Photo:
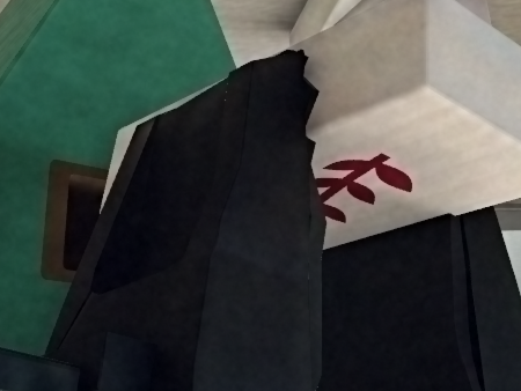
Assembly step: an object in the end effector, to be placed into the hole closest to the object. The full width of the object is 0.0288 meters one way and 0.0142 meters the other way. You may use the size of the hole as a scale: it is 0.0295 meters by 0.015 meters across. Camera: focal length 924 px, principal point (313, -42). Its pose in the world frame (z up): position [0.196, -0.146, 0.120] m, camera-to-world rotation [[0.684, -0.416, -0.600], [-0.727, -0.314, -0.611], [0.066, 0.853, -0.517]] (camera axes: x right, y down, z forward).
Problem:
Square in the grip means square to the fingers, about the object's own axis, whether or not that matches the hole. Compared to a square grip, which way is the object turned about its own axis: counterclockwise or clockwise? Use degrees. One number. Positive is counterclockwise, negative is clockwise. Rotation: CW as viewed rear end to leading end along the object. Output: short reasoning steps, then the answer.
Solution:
Across its leading end, its midline runs from (176, 248) to (191, 161)
Square in the fingers, that would run from (178, 248) to (190, 160)
So it's rolled about 2° clockwise
Final answer: -2

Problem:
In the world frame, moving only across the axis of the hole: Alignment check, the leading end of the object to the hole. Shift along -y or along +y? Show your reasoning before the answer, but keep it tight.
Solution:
Move down in the image ≈ 1.9 mm, along [0.00, -0.44, 0.90]
Move farther from the camera ≈ 1.9 mm, along [0.00, -0.90, -0.44]
y: 1.9 × -0.44 + 1.9 × -0.9 = -2.5 mm
Final answer: -y

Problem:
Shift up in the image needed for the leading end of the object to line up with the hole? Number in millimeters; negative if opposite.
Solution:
-1.9

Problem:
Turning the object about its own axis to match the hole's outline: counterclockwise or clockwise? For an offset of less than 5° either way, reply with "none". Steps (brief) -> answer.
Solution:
Across its leading end, its midline runs from (176, 248) to (191, 161)
Matched to the hole, that would run from (183, 249) to (185, 159)
So it's rolled about 10° clockwise
Final answer: Counterclockwise

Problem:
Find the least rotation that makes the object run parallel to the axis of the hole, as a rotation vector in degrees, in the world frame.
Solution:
[0, 1, 1]

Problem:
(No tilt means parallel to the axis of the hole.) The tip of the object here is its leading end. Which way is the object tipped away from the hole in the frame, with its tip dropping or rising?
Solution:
rising

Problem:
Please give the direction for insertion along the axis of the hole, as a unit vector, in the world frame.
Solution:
[-1.00, 0.00, 0.00]

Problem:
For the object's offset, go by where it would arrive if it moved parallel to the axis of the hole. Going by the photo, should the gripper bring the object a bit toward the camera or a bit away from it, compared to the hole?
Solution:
A bit away from the camera, 1.9 mm.

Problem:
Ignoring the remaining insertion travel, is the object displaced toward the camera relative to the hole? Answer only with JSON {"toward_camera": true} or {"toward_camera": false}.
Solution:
{"toward_camera": true}
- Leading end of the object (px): (184, 203)
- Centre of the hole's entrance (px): (145, 232)
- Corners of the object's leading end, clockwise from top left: (117, 127), (258, 191), (248, 275), (96, 217)
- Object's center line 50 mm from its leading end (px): (435, 109)
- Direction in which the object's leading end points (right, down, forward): [-0.70, 0.39, 0.60]
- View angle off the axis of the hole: 37°
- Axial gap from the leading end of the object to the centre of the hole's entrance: 14.1 mm
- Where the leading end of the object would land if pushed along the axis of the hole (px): (132, 225)
